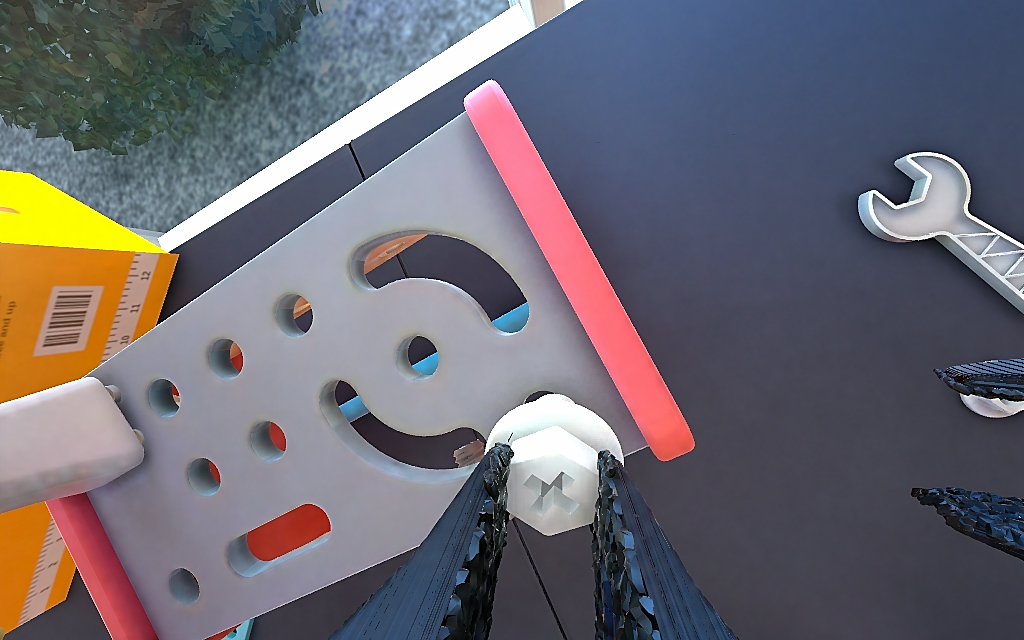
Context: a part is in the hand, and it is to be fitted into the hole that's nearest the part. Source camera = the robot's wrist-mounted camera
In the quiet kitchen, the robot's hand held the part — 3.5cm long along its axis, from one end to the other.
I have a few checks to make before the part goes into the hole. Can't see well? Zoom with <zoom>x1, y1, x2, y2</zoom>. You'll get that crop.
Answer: <zoom>490, 350, 660, 520</zoom>
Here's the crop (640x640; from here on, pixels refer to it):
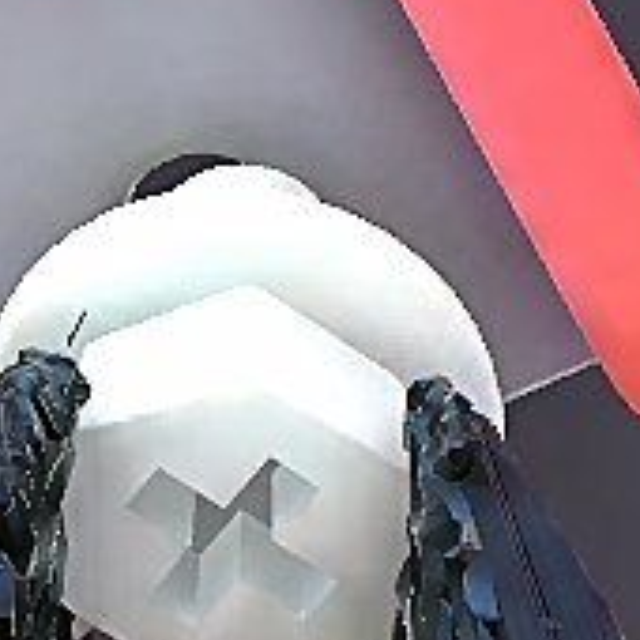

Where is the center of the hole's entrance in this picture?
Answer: (204, 244)

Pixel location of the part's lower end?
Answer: (247, 233)

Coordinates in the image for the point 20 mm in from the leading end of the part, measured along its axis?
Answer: (242, 381)

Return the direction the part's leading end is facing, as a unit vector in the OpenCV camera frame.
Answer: [0.13, -0.28, 0.95]

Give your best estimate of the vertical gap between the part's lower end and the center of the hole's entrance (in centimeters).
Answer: 0.46 cm

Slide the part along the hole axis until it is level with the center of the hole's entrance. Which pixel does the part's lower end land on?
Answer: (251, 217)

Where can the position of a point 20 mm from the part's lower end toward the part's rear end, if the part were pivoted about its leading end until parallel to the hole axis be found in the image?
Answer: (223, 320)

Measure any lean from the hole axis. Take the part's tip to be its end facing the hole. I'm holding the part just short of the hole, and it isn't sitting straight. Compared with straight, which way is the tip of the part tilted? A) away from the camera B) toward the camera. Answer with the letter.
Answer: B

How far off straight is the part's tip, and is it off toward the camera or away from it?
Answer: 11°, toward the camera

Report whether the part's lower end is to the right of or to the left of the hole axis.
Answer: Right

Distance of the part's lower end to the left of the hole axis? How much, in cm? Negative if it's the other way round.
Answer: -0.31

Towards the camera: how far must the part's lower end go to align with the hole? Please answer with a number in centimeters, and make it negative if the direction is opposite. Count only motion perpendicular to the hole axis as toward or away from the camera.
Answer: -0.36

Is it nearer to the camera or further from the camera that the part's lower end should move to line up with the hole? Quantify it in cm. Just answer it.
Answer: Further, 0.36 cm

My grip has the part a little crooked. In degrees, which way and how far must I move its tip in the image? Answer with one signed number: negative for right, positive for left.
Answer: -7°
